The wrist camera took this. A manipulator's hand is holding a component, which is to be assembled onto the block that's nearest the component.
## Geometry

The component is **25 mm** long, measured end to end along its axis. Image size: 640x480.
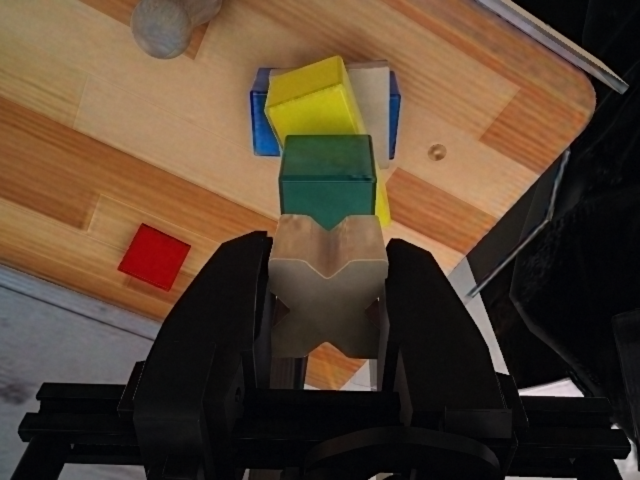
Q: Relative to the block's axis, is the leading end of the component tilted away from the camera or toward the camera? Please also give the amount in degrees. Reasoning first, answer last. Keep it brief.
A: Leading end at (328, 259)
20 mm back along its center line: (327, 299)
If it were straight, that would be at (327, 316)
The difference has a component of 14.7 px toward the camera
At about 3.24 px/mm, that's 14.7 / 3.24 = 4.5 mm
Its back end leans asin(4.5 / 20) = 13° that way, so its leading end points away from the camera
=> 13° away

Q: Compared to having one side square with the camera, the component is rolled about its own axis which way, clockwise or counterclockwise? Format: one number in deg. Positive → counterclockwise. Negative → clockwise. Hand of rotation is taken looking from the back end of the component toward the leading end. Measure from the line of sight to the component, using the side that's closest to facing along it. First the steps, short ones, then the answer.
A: Across its leading end, its midline runs from (279, 258) to (376, 260)
Square to the camera, that would run from (279, 258) to (376, 260)
So it's rolled about 0°
=> 0

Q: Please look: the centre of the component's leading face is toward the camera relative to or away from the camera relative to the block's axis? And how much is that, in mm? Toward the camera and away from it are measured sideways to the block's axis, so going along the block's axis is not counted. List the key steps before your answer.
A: Leading end at (328, 259), block at (327, 218)
Gap along the axis ≈ 31.8 mm
Pushed straight on, it lands at (328, 192)
Its miss has a component of 26.4 px toward the camera
Scale that way ≈ 2.72 px/mm
Offset = 26.4 / 2.72 = 9.7 mm
=> 9.7 mm toward
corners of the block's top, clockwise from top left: (277, 178), (377, 178), (373, 254), (282, 254)
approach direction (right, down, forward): [0.02, -0.61, 0.79]
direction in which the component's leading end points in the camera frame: [0.02, -0.41, 0.91]
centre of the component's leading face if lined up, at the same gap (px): (326, 287)
